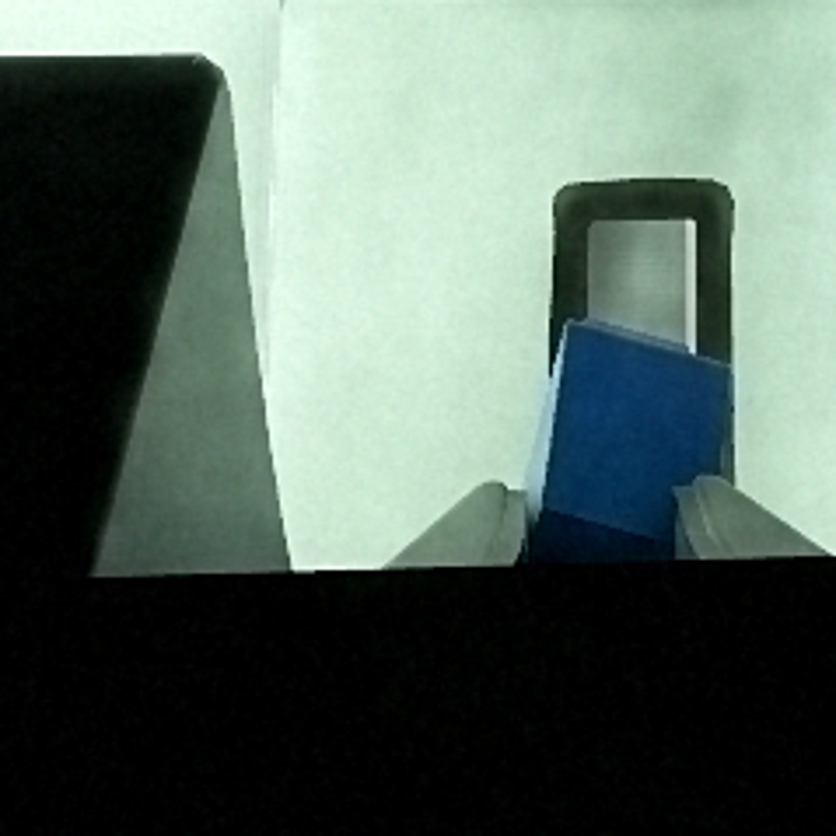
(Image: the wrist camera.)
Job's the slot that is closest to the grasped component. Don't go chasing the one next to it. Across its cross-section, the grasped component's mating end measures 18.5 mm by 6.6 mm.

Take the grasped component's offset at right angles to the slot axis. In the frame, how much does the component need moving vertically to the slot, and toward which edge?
2 mm, toward the top edge
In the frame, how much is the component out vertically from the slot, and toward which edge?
2 mm, toward the bottom edge
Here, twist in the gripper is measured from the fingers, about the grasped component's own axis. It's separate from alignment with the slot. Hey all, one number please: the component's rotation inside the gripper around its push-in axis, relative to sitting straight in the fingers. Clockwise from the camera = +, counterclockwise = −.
16°
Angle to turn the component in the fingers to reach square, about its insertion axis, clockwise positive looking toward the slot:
-16°
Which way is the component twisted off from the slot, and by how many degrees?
Clockwise, 15°
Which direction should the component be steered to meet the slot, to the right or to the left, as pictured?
It should be steered to the right.
